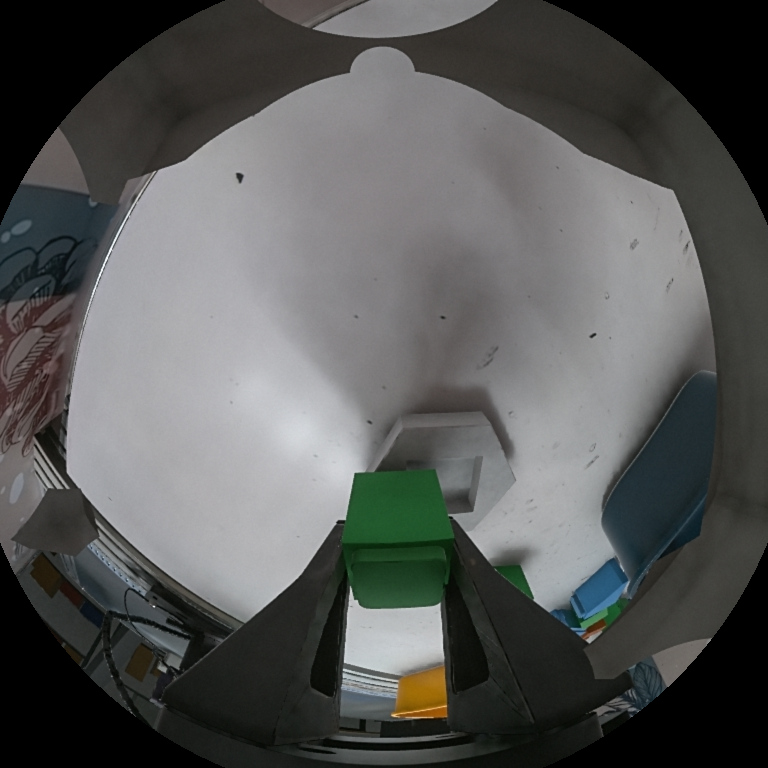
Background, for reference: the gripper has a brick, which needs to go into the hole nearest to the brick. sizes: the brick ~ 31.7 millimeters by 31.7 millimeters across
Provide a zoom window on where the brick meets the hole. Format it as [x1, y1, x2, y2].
[220, 360, 510, 650]
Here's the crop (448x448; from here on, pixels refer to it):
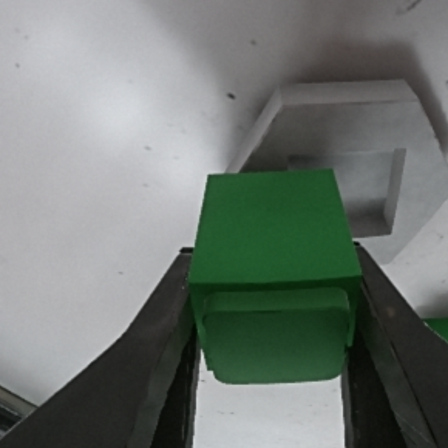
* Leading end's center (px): (272, 220)
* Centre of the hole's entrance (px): (344, 199)
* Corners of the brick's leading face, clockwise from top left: (207, 173), (333, 167), (329, 258), (218, 263)
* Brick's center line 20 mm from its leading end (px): (274, 272)
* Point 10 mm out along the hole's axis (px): (350, 221)
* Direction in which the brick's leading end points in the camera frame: [0.01, -0.26, 0.97]
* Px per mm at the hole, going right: 3.4
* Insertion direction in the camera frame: [0.00, -0.31, 0.95]
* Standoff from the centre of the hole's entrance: 9.1 mm
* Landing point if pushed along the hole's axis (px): (271, 199)
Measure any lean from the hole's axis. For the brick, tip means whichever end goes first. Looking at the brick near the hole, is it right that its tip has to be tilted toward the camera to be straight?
Yes
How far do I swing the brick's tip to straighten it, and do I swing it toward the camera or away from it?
3.2°, toward the camera
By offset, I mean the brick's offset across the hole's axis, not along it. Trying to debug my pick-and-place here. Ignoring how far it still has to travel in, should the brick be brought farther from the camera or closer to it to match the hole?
Farther
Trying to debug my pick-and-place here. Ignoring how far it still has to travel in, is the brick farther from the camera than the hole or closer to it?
Closer
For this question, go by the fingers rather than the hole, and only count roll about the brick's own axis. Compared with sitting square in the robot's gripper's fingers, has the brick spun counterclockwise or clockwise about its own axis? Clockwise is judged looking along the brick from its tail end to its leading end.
Counterclockwise
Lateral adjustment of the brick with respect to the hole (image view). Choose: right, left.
Right
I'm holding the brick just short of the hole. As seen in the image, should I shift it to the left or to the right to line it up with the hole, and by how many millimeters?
To the right, 20.7 mm
